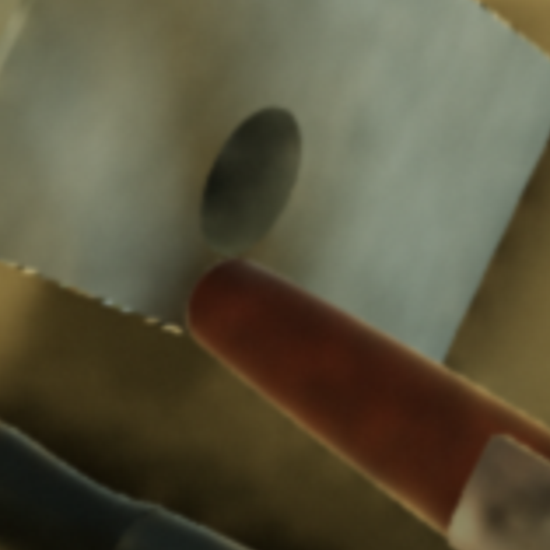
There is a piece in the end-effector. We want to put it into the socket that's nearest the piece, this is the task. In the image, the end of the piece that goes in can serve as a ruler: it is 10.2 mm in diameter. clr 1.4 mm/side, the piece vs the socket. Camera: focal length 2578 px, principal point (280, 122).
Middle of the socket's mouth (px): (252, 181)
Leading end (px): (221, 299)
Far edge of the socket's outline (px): (288, 200)
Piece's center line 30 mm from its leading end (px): (474, 466)
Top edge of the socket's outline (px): (286, 110)
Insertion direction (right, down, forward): [-0.78, -0.35, 0.52]
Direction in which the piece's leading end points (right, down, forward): [-0.62, -0.35, 0.70]
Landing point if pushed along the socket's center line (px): (183, 280)
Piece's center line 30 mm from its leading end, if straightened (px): (533, 454)

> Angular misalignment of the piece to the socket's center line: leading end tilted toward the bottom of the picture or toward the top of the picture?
Up

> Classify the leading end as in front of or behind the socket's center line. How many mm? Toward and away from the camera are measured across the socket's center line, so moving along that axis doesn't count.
In front, 2.9 mm

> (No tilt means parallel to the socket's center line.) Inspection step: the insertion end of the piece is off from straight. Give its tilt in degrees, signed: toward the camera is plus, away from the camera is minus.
-13°

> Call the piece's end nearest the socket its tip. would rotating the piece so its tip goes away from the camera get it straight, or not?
no
